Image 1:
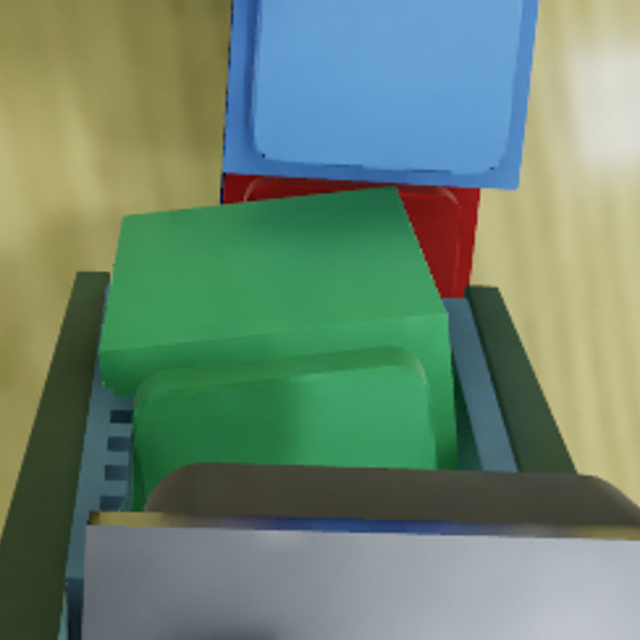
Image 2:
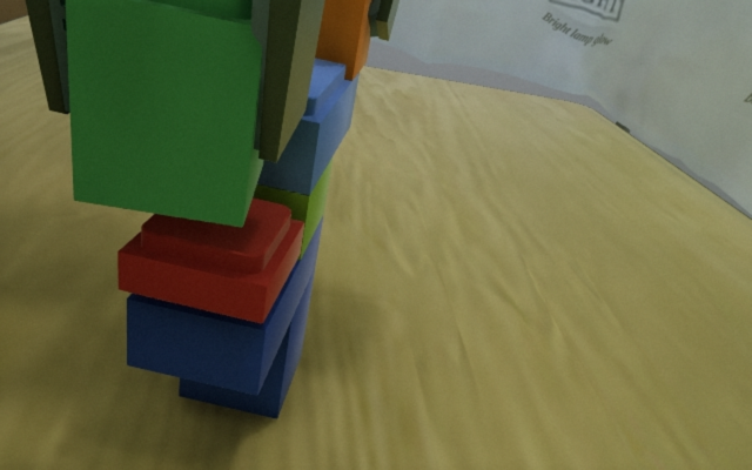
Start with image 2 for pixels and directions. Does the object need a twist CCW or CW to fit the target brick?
It needs a 10° twist CW.

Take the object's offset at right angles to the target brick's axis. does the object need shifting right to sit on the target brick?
yes

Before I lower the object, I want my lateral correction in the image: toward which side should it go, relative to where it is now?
The right.

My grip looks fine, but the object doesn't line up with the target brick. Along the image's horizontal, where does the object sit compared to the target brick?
To the left of it.

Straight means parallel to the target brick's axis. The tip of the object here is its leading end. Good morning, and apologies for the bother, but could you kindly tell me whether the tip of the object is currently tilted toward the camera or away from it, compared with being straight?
Away

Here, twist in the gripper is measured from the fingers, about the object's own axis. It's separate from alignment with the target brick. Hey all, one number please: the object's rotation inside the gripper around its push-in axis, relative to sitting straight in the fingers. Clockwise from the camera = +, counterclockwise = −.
-9°

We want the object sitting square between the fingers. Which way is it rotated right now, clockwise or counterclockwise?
Right now it's rotated counterclockwise, by 9°.

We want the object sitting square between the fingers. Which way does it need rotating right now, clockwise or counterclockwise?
It needs rotating clockwise, by 9°.
